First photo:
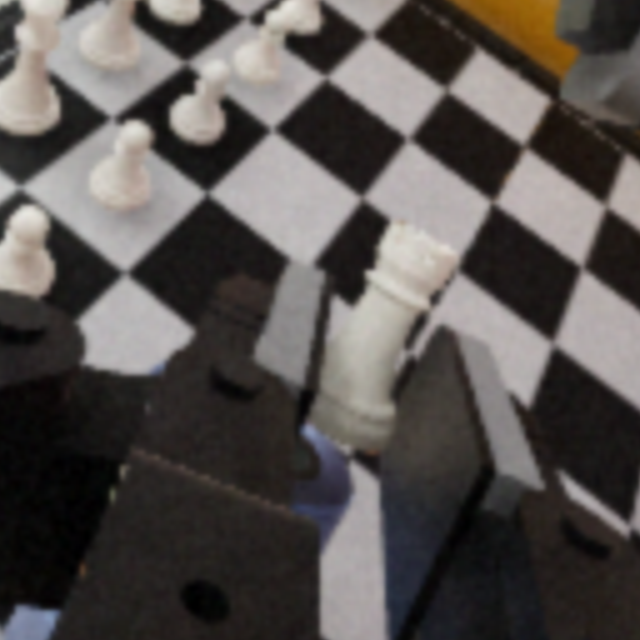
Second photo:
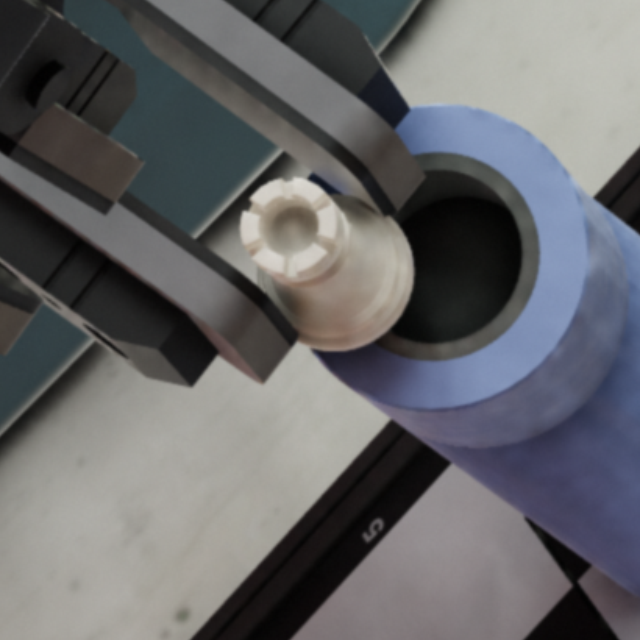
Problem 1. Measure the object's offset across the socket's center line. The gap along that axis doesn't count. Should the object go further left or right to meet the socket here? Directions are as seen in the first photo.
left
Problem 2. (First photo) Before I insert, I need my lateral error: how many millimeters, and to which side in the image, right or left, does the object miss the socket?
9.1 mm, right
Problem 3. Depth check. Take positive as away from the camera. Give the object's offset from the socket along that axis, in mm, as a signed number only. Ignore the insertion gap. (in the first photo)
-4.0
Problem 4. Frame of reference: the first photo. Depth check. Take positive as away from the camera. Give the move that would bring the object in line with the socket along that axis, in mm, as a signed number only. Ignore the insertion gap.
+4.0
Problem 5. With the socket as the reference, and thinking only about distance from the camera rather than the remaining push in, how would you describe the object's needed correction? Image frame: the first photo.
Further from the camera
